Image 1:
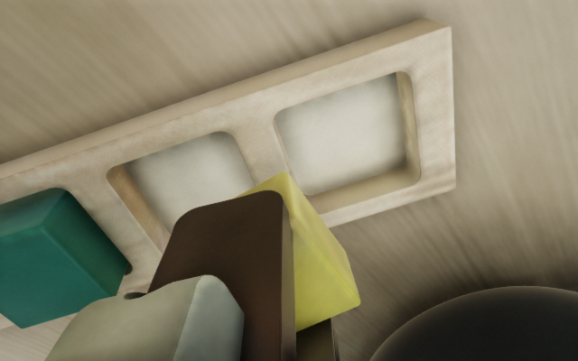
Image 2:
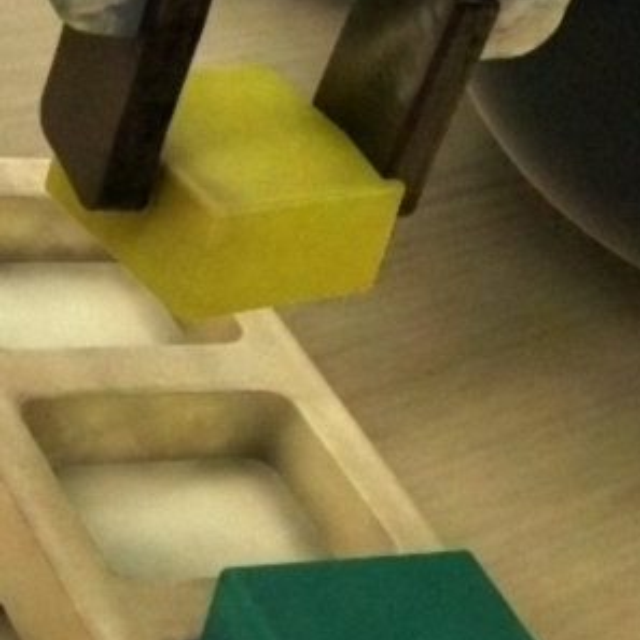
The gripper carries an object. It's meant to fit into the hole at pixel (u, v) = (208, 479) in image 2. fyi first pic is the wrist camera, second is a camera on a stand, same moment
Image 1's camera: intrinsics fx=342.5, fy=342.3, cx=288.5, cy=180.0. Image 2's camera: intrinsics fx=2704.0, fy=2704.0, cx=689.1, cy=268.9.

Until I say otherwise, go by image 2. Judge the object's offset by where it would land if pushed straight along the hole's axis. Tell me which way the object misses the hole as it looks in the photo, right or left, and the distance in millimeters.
Left, 8.5 millimeters

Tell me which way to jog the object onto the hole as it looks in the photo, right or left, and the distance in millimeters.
Right, 8.5 millimeters

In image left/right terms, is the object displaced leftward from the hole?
Yes

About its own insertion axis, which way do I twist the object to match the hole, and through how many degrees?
Clockwise, through 14 degrees.

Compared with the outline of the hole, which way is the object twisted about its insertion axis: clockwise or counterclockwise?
It's twisted counterclockwise.

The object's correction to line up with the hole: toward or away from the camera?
Toward

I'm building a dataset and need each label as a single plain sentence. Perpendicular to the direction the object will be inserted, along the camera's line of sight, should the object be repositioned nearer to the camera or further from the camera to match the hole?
It should be repositioned nearer to the camera.

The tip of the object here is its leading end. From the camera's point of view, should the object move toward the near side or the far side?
Toward the near side.
